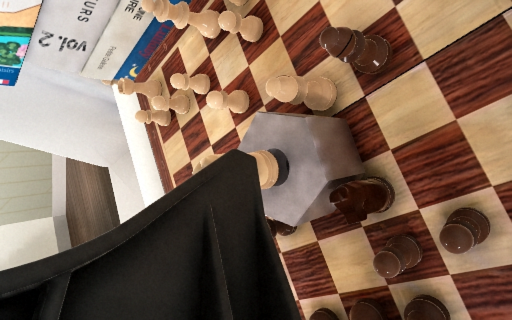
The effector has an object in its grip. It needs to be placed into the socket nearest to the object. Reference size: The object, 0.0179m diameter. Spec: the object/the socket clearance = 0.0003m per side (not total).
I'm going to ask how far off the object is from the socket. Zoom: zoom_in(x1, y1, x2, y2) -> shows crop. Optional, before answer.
zoom_in(240, 120, 340, 220)
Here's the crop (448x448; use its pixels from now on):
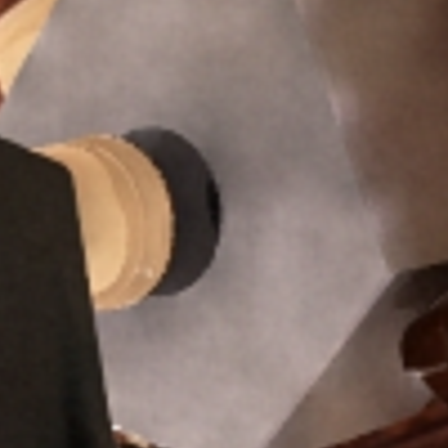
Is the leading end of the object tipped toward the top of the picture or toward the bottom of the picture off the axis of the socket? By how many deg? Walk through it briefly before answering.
Leading end at (110, 221)
10 mm back along its center line: (41, 230)
If it were straight, that would be at (43, 230)
The difference has a component of 0.7 px toward the top of the picture
At about 10.14 px/mm, that's 0.7 / 10.14 = 0.1 mm
Its rear end leans asin(0.1 / 10) = 1° that way, so its leading end points toward the bottom of the picture
Final answer: down, 1°
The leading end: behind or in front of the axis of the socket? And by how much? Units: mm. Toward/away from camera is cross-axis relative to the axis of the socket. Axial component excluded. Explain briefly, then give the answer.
Leading end at (110, 221), socket at (153, 211)
Gap along the axis ≈ 9.2 mm
Pushed straight in, it lands at (166, 213)
Its miss has a component of 12.8 px toward the viewer
Scale that way ≈ 7.09 px/mm
Offset = 12.8 / 7.09 = 1.8 mm
Final answer: in front, 1.8 mm
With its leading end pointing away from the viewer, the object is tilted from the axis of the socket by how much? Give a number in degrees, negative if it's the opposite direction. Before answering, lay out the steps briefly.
If it were straight, the object would be seen about 42° from end-on
It's seen about 43° from end-on
Its rear end leans 43 - 42 = 1° away from the viewer, so its leading end points toward the viewer
Final answer: -1
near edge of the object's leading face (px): (175, 212)
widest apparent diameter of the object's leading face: 172 px
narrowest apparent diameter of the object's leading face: 126 px
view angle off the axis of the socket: 40°
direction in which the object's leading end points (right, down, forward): [0.69, -0.06, 0.72]
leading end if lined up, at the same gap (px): (96, 219)
